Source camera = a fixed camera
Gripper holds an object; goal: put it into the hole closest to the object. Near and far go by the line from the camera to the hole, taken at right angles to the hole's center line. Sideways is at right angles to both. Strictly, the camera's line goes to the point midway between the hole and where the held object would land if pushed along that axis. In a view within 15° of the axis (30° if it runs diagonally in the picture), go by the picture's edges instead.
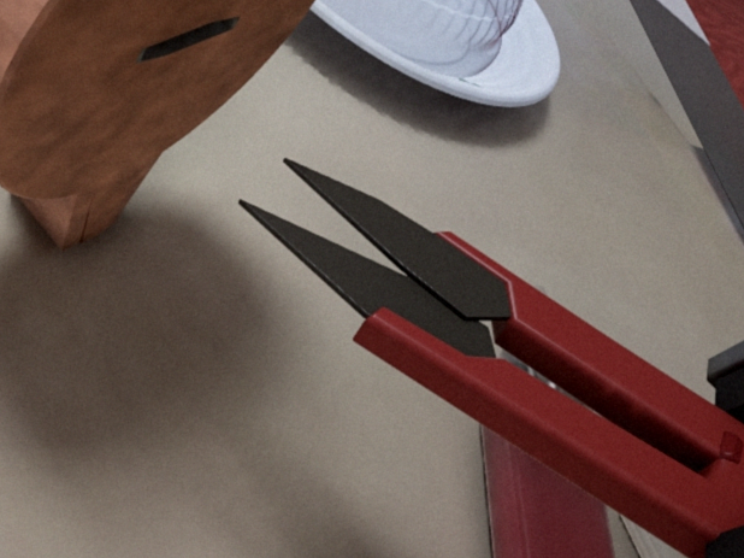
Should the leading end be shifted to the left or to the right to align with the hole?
right

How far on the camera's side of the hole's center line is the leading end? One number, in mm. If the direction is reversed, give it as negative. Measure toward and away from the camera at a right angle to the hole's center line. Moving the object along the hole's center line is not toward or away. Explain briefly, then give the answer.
Leading end at (262, 179), hole at (190, 38)
Gap along the axis ≈ 22.1 mm
Pushed straight in, it lands at (160, 69)
Its miss has a component of 1.4 px further from the camera
Scale that way ≈ 2.69 px/mm
Offset = 1.4 / 2.69 = 0.5 mm
Final answer: -0.5

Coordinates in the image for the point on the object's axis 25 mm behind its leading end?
(421, 283)

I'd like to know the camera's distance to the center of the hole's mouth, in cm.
11.7 cm

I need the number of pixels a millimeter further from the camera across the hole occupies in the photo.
2.7

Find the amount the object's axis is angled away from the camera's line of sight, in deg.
77
